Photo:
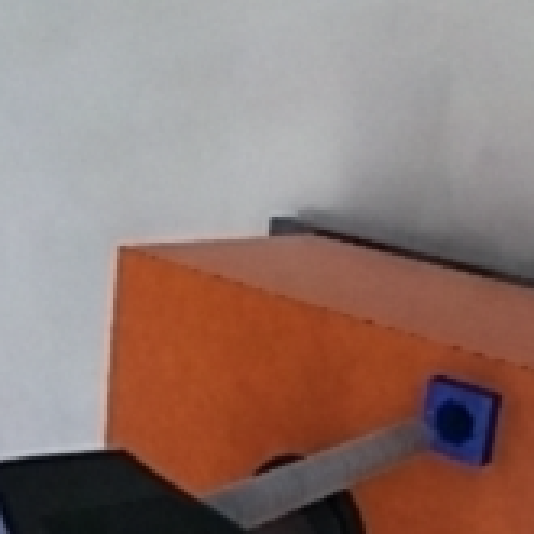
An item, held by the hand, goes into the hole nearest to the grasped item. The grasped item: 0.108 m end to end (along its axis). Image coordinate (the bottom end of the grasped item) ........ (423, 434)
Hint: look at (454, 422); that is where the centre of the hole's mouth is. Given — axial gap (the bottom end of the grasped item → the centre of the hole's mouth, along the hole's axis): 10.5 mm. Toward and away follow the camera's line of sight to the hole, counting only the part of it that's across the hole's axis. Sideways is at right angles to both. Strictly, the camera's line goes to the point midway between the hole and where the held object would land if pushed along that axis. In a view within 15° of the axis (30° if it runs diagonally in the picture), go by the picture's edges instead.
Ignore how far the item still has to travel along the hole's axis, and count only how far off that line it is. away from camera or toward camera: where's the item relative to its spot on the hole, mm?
away from camera, 1.9 mm
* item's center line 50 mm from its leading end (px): (279, 491)
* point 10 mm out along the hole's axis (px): (431, 432)
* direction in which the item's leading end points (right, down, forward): [0.49, -0.07, 0.87]
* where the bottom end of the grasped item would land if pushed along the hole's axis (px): (447, 424)
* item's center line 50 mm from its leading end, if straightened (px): (275, 491)
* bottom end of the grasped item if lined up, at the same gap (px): (430, 432)
